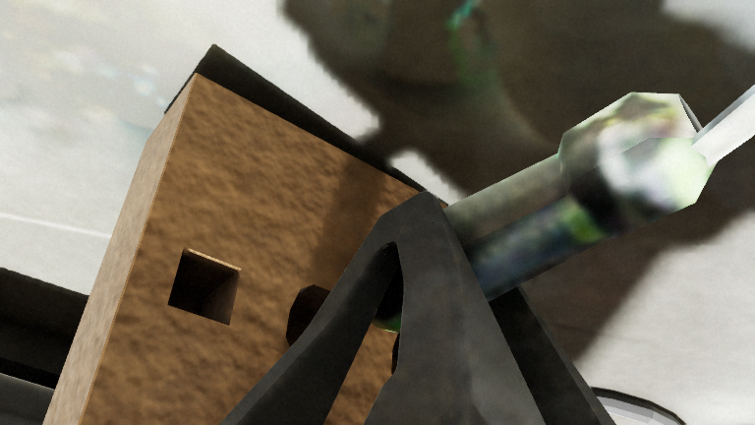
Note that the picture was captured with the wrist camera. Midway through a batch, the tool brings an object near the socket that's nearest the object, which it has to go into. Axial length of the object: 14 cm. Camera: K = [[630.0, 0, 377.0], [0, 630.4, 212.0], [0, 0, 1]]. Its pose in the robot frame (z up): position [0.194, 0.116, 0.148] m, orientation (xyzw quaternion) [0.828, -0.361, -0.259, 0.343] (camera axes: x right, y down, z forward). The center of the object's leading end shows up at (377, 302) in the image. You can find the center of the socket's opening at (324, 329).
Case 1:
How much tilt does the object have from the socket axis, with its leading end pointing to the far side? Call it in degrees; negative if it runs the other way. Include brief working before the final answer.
If it were straight, the object would be seen about 43° from end-on
It's seen about 53° from end-on
Its tail end leans 53 - 43 = 10° to the far side, so its leading end points to the near side
So: -10
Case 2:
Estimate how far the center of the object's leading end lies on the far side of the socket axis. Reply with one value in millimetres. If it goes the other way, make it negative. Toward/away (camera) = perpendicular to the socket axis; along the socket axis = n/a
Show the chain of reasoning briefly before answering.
Leading end at (377, 302), socket at (324, 329)
Gap along the axis ≈ 24.3 mm
Pushed straight in, it lands at (320, 332)
Its miss has a component of 5.1 px to the near side
Scale that way ≈ 3.07 px/mm
Offset = 5.1 / 3.07 = 1.7 mm
So: -1.7
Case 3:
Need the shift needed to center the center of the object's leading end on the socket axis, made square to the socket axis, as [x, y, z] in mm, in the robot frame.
[0.0, -0.8, -1.5]
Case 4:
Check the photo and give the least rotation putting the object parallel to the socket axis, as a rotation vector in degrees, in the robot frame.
[0, -8, 5]
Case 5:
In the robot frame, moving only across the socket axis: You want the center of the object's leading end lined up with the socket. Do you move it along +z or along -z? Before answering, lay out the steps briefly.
Move toward the bottom of the picture ≈ -0.4 mm, along [0.00, -0.76, 0.65]
Move to the far side ≈ 1.7 mm, along [0.00, -0.65, -0.76]
z: -0.4 × 0.65 + 1.7 × -0.76 = -1.6 mm
So: -z
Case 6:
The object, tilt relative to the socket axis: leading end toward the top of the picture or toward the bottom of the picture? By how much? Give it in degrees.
down, 1°
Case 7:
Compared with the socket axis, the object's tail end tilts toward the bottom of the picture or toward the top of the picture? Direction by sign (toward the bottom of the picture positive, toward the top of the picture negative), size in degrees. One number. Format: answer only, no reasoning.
-1
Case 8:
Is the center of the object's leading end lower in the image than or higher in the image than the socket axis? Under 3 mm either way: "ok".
ok
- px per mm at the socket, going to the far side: 3.1
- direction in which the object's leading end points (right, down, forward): [-0.69, 0.48, 0.54]
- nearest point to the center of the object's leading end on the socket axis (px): (381, 298)
